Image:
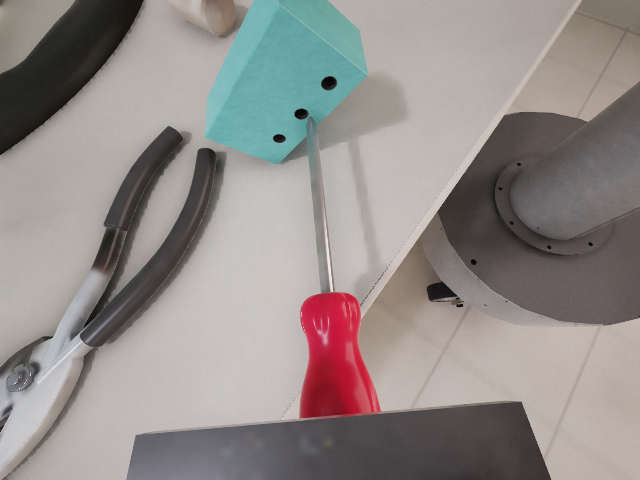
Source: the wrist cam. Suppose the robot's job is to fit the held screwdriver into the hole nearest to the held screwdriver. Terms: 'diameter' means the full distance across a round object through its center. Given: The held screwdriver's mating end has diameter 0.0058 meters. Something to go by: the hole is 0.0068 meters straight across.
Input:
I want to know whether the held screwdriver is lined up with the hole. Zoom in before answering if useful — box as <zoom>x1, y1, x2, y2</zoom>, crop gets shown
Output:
<zoom>270, 90, 370, 190</zoom>
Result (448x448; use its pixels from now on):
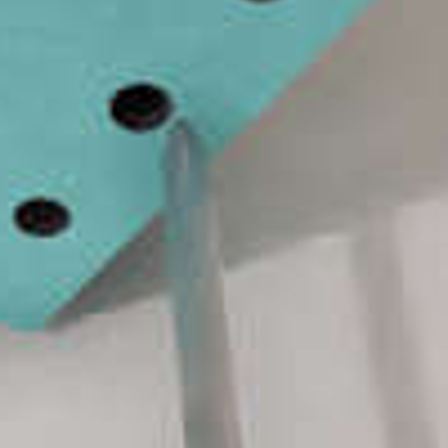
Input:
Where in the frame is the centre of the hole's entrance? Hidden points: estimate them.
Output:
(140, 108)
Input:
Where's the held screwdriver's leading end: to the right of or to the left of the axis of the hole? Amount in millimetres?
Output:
4.4 mm right
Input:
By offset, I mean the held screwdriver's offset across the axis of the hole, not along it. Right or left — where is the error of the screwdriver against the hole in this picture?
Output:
Right
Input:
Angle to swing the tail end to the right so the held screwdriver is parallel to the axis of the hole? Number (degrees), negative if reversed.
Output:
0
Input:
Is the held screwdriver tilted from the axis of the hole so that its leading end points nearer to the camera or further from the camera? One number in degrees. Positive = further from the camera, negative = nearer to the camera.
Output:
1
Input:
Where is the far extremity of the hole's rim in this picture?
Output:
(143, 130)
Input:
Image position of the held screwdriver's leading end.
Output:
(179, 120)
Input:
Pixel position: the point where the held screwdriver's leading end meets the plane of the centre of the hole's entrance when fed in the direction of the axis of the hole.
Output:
(178, 104)
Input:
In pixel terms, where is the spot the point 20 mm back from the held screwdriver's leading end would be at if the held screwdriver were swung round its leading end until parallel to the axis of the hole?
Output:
(193, 263)
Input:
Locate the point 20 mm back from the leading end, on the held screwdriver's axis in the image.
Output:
(193, 260)
